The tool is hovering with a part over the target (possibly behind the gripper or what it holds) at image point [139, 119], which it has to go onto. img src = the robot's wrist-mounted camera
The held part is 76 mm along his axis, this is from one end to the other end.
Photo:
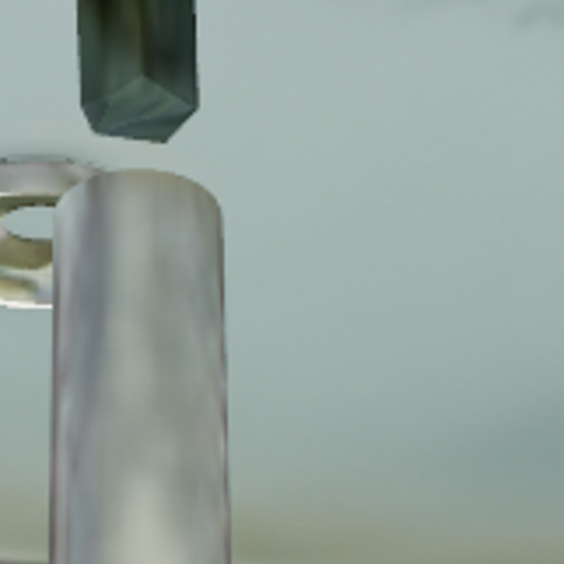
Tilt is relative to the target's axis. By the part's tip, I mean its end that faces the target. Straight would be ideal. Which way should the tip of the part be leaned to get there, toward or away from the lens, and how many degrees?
Toward the lens, 8°
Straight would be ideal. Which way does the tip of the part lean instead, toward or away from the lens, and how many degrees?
Away from the lens, 8°
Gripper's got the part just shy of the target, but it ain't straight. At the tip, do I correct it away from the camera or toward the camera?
Toward
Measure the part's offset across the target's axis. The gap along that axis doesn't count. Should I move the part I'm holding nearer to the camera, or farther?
I should move it farther.
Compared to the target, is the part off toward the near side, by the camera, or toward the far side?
Toward the near side, 2.1 mm.
